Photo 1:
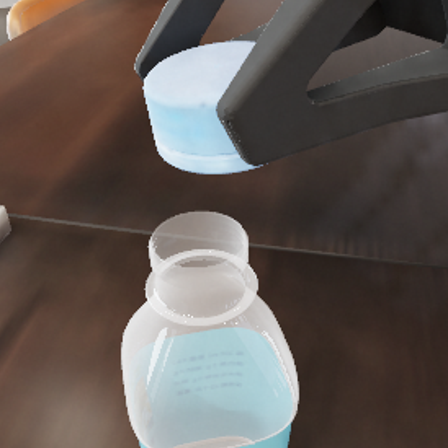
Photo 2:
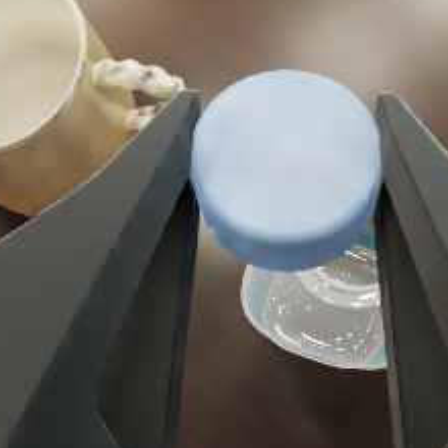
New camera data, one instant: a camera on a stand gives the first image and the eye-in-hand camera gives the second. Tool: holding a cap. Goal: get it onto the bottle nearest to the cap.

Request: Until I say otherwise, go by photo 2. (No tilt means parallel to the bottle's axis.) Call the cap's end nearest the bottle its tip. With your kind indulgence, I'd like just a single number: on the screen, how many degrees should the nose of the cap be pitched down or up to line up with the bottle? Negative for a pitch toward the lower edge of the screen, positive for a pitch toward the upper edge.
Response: +7°
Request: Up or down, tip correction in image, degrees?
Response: Up 7°
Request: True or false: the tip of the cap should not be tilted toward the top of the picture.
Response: False
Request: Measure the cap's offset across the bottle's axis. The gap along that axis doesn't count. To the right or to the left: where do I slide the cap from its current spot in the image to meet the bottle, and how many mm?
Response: To the right, 16 mm
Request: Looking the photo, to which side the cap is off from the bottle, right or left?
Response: Left
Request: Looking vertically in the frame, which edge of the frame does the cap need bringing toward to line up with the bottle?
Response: The top edge
